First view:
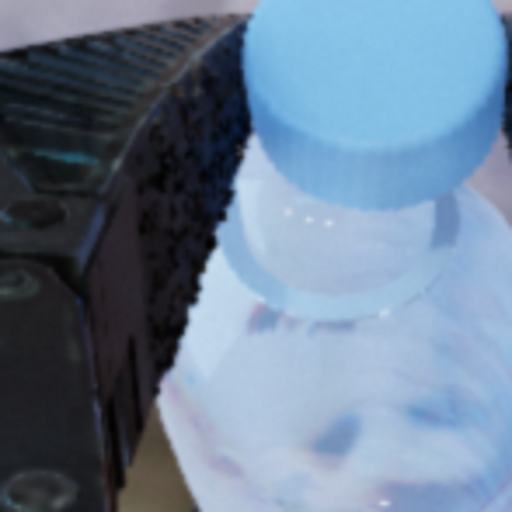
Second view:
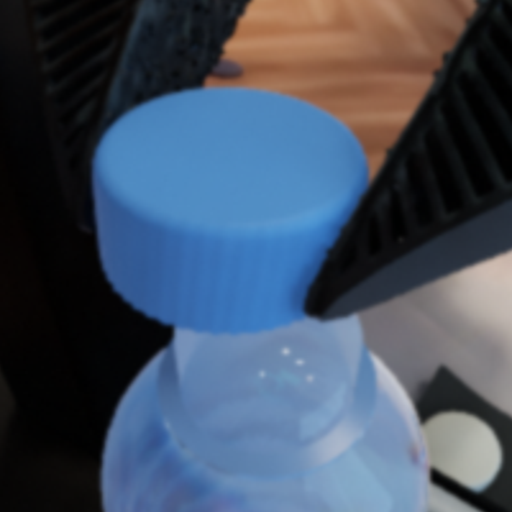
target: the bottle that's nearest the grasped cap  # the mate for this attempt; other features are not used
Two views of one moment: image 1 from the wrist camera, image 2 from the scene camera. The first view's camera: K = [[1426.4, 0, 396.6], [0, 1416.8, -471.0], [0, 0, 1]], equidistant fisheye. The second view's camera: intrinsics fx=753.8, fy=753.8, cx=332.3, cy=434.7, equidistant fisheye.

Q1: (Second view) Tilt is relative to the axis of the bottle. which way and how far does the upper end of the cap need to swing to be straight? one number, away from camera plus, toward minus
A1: -5.5°
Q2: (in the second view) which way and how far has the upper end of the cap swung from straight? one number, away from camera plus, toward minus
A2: +5.5°
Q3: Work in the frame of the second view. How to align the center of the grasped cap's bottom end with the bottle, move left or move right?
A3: right
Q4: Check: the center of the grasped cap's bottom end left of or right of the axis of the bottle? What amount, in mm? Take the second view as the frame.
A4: left, 5.1 mm
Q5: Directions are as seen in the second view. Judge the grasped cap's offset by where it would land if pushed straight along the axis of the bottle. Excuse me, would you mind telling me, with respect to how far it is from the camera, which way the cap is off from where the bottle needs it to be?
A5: Too far from the camera
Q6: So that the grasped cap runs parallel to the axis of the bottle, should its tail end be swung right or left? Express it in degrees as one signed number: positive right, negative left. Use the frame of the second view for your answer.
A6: -3.3
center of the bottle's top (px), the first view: (335, 174)
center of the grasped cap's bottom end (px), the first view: (377, 104)
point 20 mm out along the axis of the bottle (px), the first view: (328, 77)
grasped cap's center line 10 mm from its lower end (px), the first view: (375, 59)
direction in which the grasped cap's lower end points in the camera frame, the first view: [0.02, 0.83, 0.56]
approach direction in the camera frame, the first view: [0.01, 0.89, 0.46]
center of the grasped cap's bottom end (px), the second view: (226, 244)
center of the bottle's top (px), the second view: (268, 333)
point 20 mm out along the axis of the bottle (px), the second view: (271, 225)
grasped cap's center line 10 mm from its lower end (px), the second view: (230, 175)
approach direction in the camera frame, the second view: [-0.08, 0.51, 0.86]
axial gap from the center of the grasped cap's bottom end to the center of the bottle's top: 14.5 mm
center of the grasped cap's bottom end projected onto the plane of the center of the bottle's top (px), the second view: (229, 319)
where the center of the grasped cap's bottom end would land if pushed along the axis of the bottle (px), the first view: (380, 173)
